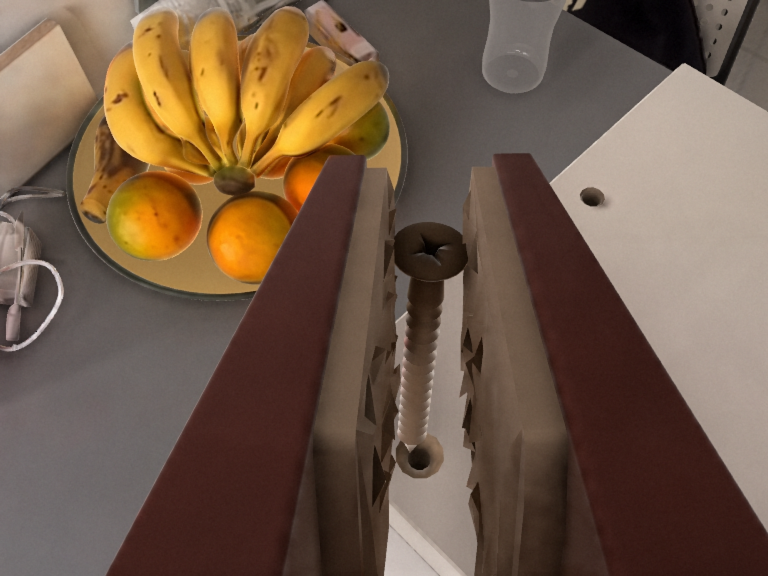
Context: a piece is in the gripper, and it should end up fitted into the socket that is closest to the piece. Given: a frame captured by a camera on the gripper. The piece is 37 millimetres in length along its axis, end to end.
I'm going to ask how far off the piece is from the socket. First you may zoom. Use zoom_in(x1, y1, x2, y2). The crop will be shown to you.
zoom_in(270, 236, 610, 576)
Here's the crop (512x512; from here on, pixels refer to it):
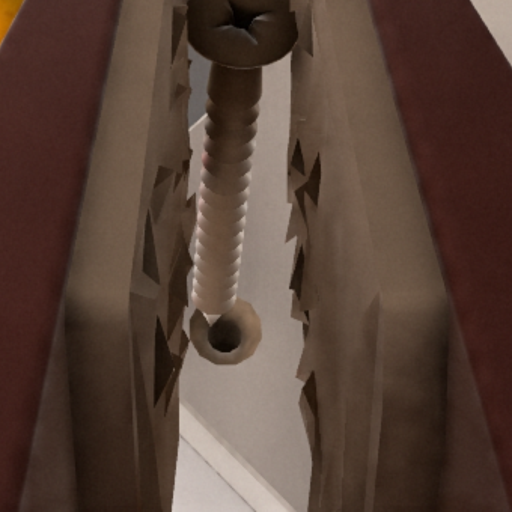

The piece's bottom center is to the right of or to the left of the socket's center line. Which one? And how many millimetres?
Left, 1.4 mm

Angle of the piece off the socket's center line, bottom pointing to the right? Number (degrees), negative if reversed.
0

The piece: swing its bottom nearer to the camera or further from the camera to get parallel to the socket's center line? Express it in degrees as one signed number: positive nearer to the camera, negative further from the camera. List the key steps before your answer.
If it were straight, the piece would be seen about 18° from end-on
It's seen about 30° from end-on
Its tail end leans 30 - 18 = 12° further from the camera, so its bottom points nearer to the camera
=> -12

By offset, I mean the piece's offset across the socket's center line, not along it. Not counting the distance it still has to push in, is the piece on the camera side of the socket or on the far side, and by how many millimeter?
On the camera side, 7.1 mm.

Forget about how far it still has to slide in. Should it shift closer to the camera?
No

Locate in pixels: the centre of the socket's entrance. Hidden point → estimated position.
[225, 329]

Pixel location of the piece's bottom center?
[210, 326]

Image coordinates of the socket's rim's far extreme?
[228, 299]

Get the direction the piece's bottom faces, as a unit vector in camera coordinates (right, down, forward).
[-0.02, 0.67, 0.74]

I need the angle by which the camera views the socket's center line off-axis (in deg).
18°

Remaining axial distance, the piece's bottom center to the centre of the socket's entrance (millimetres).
22.7 mm

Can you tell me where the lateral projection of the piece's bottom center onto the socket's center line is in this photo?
[235, 249]

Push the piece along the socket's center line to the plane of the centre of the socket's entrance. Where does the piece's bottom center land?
[204, 395]
